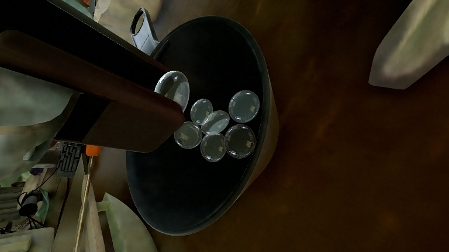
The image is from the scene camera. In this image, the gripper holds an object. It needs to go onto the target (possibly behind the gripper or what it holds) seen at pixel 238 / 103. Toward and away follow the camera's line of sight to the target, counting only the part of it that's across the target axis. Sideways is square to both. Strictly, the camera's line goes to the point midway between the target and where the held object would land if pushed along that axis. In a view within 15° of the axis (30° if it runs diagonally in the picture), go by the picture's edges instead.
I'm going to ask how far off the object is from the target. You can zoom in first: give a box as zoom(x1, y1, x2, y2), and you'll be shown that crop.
zoom(100, 30, 250, 180)
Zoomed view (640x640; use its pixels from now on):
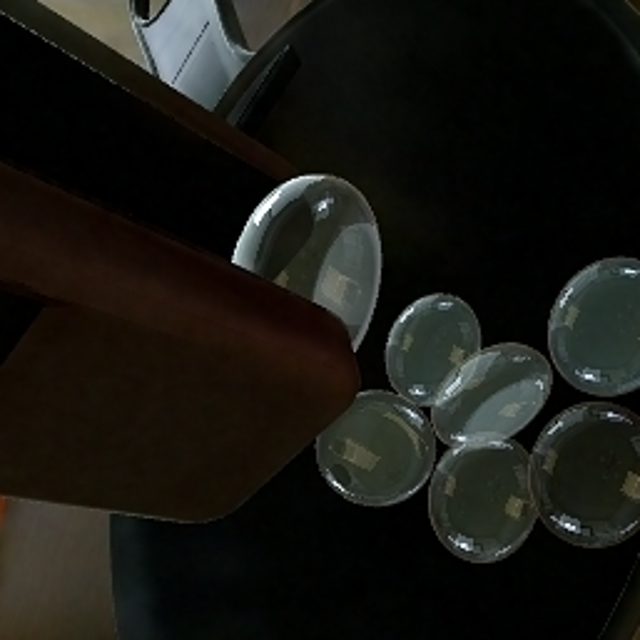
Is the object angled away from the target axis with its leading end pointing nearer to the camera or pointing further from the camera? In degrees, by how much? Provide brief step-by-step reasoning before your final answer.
If it were straight, the object would be seen about 57° from end-on
It's seen about 66° from end-on
Its rear end leans 66 - 57 = 9° further from the camera, so its leading end points nearer to the camera
Final answer: 9° nearer
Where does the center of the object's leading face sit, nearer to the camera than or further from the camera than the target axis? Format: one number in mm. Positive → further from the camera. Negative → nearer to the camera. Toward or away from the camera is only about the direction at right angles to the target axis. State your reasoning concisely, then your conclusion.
Leading end at [341, 294], target at [589, 313]
Gap along the axis ≈ 32.8 mm
Pushed straight on, it lands at [547, 376]
Its miss has a component of 9.9 px further from the camera
Scale that way ≈ 6.08 px/mm
Offset = 9.9 / 6.08 = 1.6 mm
Final answer: 1.6
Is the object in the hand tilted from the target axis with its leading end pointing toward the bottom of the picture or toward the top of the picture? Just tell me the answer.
Up
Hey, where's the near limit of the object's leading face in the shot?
[382, 322]
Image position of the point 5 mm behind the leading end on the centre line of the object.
[288, 279]
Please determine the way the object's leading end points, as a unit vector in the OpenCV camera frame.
[0.73, 0.14, 0.67]
